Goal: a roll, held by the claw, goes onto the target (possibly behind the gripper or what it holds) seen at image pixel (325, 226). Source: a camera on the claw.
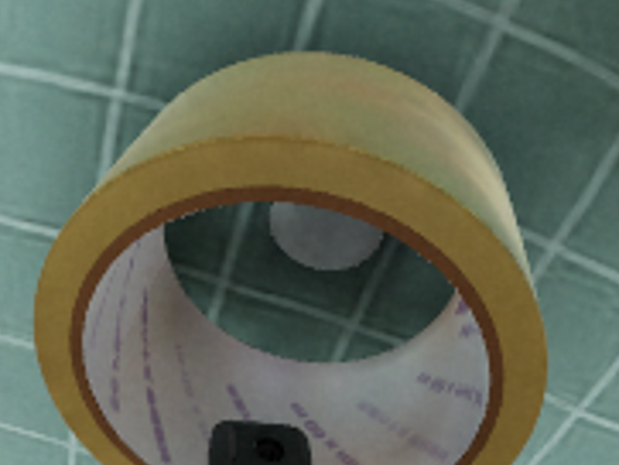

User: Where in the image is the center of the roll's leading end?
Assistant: (312, 242)

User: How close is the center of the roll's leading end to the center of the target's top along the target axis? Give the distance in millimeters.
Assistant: 8.1 mm

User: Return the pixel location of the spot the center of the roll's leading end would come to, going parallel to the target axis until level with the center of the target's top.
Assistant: (316, 226)

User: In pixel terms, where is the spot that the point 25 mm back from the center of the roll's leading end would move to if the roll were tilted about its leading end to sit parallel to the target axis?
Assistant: (298, 302)

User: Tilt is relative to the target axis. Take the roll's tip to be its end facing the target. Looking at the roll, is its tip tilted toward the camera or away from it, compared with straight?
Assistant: away

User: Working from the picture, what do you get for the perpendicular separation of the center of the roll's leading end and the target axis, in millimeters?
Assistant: 2.1
